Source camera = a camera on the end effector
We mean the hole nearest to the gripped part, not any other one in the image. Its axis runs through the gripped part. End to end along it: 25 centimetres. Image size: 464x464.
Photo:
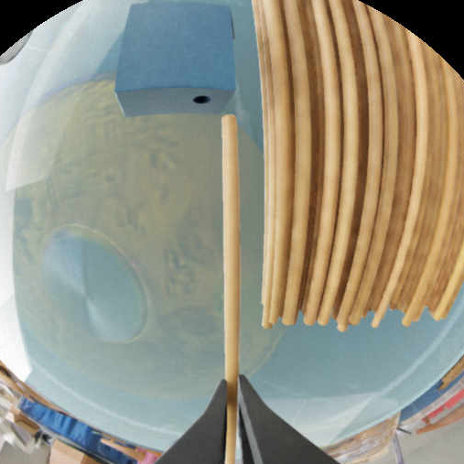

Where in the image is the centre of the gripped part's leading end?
(229, 116)
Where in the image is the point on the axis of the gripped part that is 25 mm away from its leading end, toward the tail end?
(230, 178)
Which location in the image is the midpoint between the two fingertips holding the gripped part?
(232, 385)
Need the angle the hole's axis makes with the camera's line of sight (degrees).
61
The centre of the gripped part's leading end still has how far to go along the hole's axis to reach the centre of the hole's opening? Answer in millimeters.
8 mm
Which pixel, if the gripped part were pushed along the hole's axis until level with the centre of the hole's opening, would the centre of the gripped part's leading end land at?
(228, 98)
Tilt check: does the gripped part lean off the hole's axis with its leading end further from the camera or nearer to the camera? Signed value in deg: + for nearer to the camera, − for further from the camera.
0
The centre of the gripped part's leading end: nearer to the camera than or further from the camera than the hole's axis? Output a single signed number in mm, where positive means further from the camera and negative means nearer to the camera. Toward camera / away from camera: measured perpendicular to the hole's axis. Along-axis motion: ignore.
-1
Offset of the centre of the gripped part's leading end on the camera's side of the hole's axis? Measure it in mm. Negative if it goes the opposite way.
1
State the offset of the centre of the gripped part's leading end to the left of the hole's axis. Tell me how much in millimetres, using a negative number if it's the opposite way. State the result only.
-10
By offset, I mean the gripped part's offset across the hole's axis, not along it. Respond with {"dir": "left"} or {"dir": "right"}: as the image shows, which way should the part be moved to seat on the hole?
{"dir": "left"}
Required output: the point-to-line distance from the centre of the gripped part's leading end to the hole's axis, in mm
10
